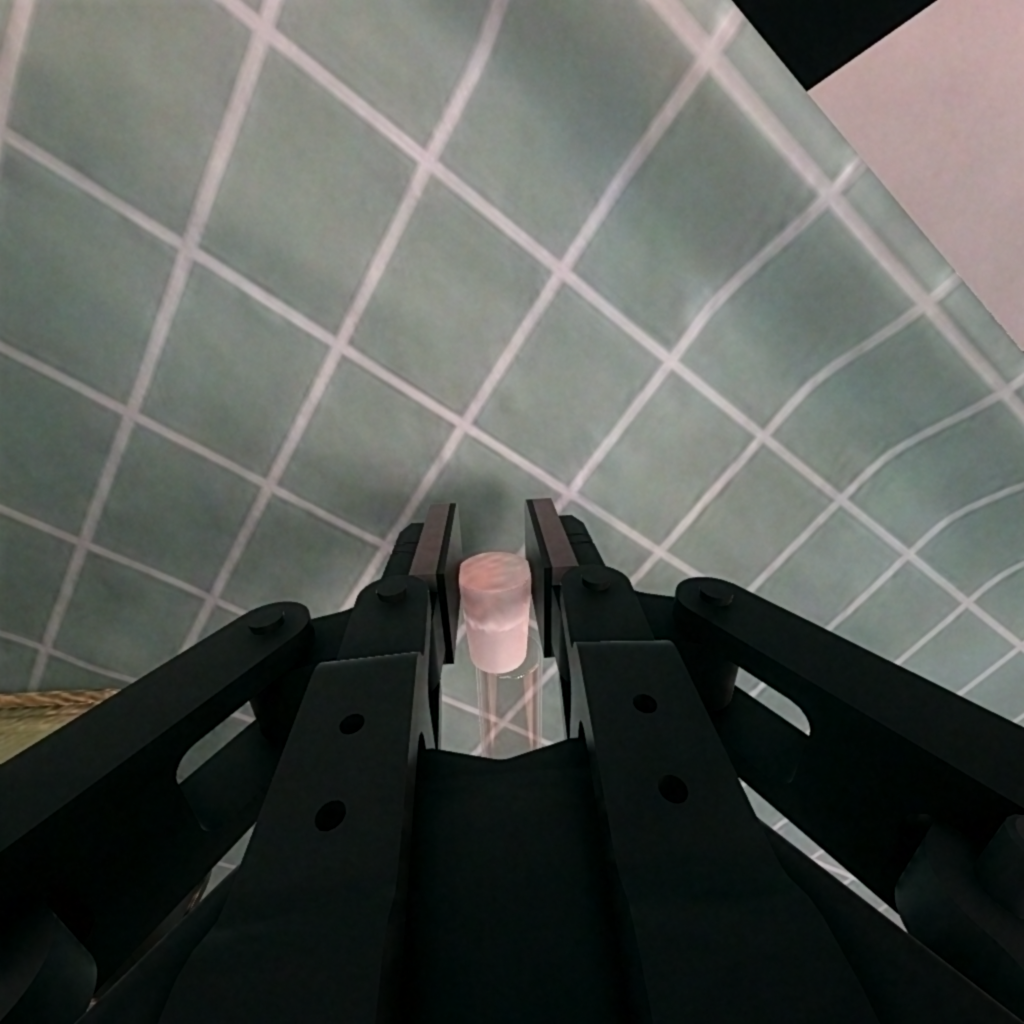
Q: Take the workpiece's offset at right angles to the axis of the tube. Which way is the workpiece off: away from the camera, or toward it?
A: toward
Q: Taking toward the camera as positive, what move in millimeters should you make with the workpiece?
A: -3.1 mm
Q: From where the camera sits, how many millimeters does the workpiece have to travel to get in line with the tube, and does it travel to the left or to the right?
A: 3.1 mm, to the right
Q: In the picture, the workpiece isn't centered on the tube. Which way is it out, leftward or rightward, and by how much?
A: Leftward, 3.1 mm
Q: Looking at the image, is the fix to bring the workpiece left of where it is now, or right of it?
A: The fix is to bring it right.
